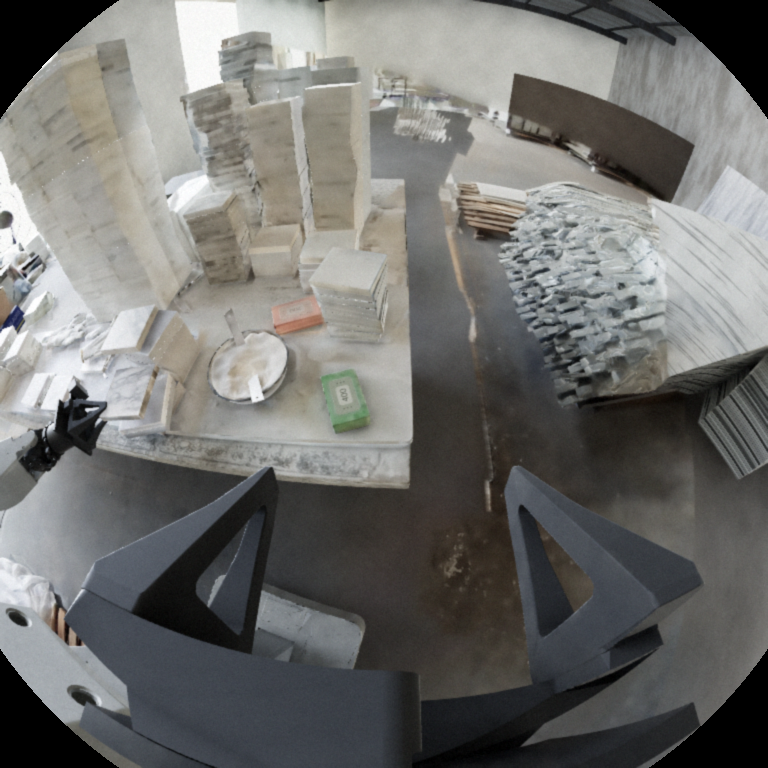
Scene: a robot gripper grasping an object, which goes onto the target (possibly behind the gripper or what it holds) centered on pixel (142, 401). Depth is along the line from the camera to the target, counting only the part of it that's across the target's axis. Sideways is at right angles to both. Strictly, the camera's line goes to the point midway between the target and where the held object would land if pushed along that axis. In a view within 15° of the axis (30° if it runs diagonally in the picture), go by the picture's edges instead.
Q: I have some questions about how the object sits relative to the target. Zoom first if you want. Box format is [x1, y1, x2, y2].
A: [100, 370, 200, 470]
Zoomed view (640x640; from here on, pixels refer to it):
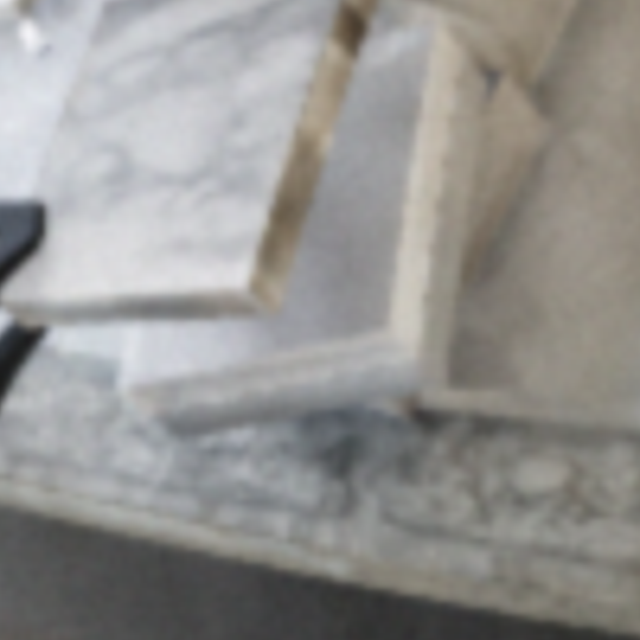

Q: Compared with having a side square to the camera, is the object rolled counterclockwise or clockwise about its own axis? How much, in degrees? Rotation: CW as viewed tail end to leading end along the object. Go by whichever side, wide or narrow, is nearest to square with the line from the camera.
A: counterclockwise, 32°

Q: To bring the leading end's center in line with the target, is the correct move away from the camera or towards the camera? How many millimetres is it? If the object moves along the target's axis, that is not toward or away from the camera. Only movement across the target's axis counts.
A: Unclear from this view: somewhere between 16.0 mm towards and 4.0 mm towards. A closer look or another angle would help.

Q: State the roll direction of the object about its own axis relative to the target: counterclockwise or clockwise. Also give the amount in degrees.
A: clockwise, 10°

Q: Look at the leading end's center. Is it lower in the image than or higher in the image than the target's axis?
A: lower

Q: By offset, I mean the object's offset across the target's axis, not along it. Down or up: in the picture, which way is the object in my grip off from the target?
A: down
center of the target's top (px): [272, 203]
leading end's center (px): [196, 159]
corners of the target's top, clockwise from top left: [172, 95], [438, 19], [394, 328], [115, 391]
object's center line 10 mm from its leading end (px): [176, 138]
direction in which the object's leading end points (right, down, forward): [0.01, 0.56, 0.83]
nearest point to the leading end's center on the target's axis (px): [219, 150]
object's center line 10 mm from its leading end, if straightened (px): [176, 139]
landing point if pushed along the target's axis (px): [250, 211]
